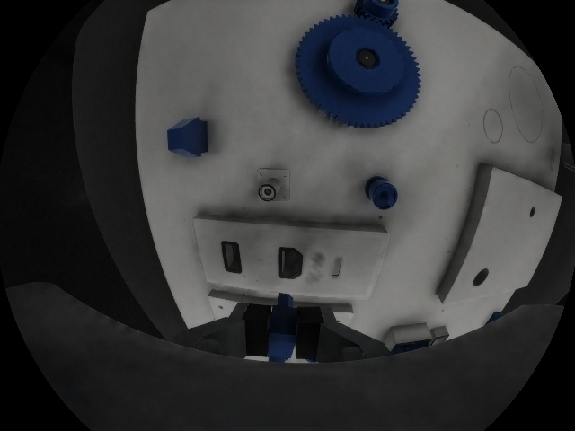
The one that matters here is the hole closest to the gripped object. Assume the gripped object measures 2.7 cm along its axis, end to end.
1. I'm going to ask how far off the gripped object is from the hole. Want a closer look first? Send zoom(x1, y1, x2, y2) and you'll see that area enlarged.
zoom(210, 240, 350, 380)
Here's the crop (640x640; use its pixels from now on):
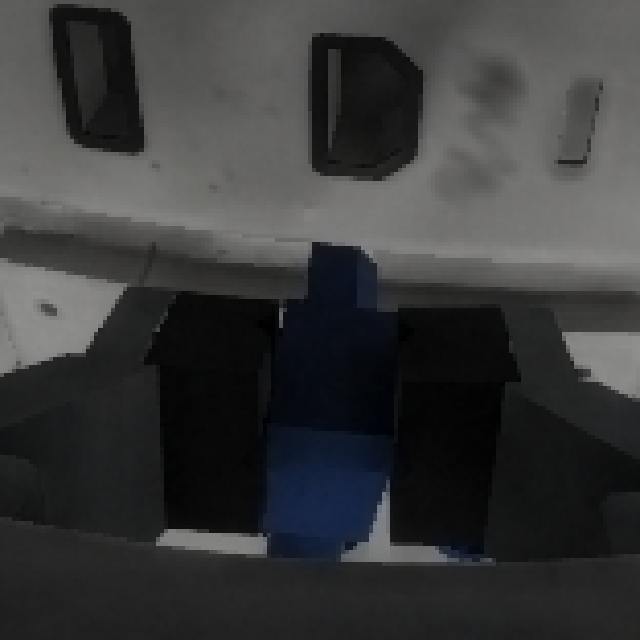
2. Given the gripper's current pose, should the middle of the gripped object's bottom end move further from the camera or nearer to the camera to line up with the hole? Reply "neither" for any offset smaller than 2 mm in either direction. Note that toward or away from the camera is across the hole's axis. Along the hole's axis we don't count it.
Nearer
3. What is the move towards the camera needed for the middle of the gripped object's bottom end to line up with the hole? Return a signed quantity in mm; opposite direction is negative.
+12
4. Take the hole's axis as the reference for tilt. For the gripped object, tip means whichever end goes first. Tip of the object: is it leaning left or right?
Left.
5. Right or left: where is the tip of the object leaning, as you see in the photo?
left
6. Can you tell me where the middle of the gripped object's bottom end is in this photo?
[337, 298]
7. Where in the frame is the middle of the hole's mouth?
[364, 111]
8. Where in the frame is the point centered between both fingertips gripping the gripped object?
[336, 358]
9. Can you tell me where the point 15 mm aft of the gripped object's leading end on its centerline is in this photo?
[330, 397]
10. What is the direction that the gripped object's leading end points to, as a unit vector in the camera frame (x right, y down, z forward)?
[0.04, -0.36, 0.93]
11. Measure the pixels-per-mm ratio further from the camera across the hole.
6.2
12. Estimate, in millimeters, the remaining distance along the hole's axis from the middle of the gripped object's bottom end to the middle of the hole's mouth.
22 mm
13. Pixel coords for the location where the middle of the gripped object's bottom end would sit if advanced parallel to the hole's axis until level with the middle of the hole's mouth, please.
[360, 179]
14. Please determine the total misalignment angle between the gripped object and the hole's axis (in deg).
5
